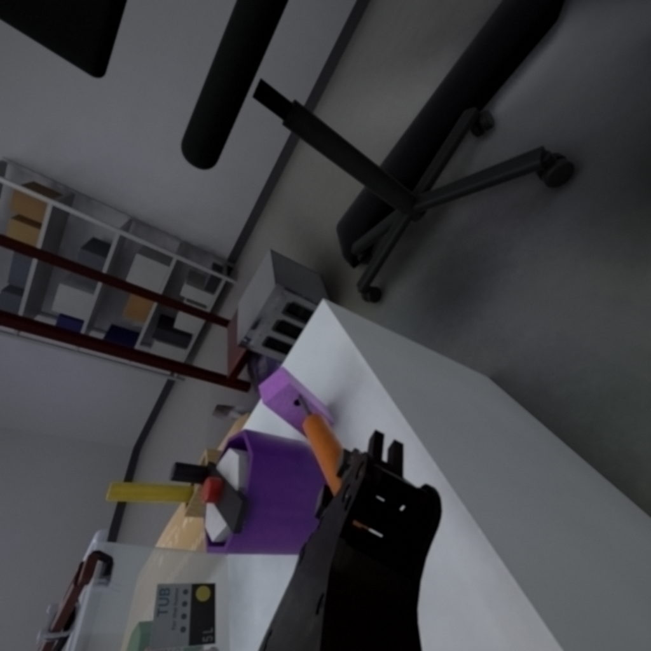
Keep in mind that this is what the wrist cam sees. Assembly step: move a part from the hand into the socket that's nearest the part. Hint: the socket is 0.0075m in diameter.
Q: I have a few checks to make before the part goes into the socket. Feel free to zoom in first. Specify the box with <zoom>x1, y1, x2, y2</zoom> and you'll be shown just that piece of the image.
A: <zoom>250, 350, 350, 450</zoom>
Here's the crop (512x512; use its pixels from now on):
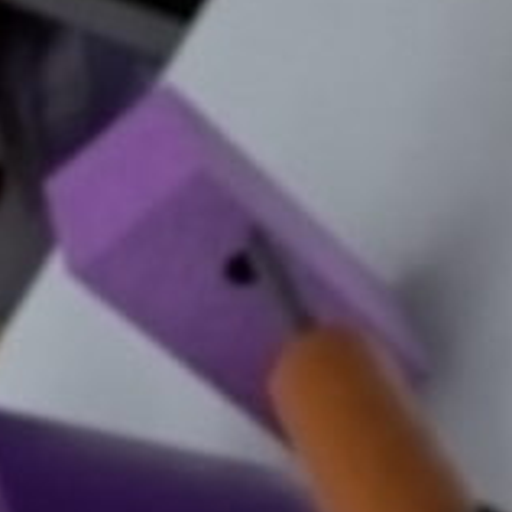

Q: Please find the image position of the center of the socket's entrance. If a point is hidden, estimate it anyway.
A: (246, 267)

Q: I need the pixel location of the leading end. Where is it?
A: (252, 231)

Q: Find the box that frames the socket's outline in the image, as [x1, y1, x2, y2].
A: [224, 249, 267, 285]

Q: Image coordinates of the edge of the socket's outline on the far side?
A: (252, 283)

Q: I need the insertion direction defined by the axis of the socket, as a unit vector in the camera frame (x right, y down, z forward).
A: [-0.31, -0.42, 0.85]

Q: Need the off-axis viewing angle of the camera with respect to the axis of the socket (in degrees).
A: 41°

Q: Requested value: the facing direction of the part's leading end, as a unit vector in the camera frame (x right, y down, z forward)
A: [-0.31, -0.23, 0.92]

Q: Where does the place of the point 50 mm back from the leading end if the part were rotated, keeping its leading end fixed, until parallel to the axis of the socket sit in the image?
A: (340, 453)

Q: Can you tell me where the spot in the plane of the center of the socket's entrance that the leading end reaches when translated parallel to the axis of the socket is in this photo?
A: (250, 226)

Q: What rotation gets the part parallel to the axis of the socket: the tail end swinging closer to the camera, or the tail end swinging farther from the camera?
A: Farther

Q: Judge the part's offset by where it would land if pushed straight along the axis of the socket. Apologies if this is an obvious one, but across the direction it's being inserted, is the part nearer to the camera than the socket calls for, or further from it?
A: nearer

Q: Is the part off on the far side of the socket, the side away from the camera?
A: No
